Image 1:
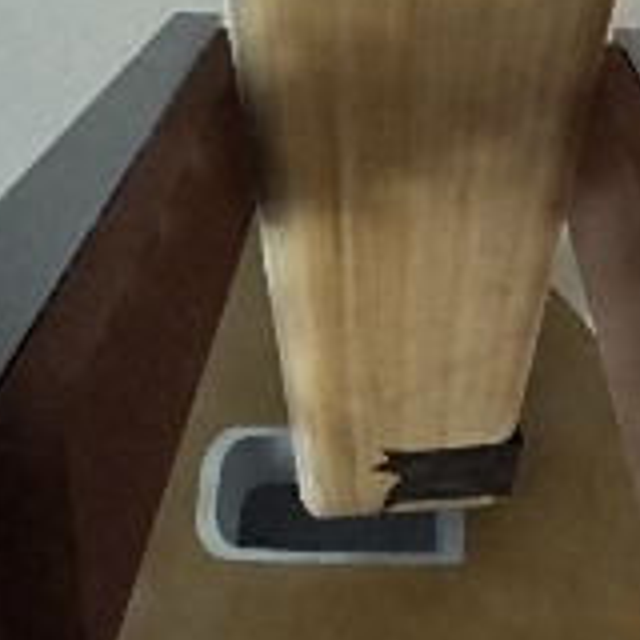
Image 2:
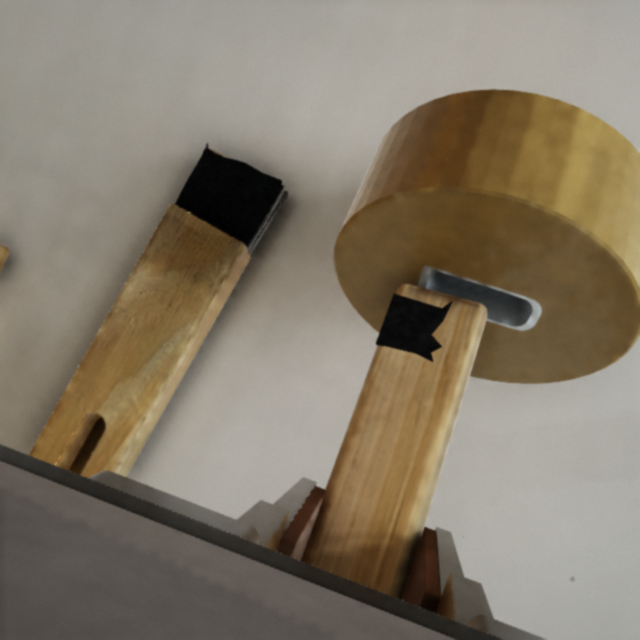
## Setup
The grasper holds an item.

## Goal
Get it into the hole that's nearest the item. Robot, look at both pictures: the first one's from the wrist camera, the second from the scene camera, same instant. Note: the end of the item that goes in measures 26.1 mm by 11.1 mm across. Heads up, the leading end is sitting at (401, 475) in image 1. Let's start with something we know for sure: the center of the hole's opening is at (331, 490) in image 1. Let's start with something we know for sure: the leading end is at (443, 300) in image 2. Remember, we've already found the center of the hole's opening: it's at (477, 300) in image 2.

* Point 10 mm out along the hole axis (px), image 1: (328, 469)
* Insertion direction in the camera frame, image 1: [-0.03, 0.59, 0.80]
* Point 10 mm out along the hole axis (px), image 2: (468, 329)
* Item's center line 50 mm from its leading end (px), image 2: (388, 465)
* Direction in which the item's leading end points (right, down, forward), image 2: [0.34, -0.85, 0.40]
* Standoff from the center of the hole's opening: 2.4 mm
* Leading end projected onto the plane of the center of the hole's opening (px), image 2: (445, 293)
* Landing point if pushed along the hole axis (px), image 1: (401, 480)
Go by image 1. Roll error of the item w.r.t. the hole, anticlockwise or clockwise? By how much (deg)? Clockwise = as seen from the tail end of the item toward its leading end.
Anticlockwise, 5°
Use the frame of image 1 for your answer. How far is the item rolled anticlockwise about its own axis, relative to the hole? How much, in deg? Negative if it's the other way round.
5
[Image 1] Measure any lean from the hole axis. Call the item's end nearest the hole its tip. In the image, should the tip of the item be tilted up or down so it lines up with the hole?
up
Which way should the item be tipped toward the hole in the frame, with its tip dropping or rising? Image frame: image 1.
rising
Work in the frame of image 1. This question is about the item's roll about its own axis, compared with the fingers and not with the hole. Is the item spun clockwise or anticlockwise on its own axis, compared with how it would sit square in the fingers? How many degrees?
Anticlockwise, 6°
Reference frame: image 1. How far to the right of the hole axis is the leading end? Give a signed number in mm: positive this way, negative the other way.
9.0
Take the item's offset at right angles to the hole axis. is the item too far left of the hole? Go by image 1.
no
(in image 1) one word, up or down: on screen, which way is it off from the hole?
up
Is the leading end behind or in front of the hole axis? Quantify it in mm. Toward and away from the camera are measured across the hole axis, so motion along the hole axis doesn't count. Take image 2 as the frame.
Behind, 1.2 mm
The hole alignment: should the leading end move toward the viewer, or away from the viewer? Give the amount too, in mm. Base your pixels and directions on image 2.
Toward, 1.2 mm
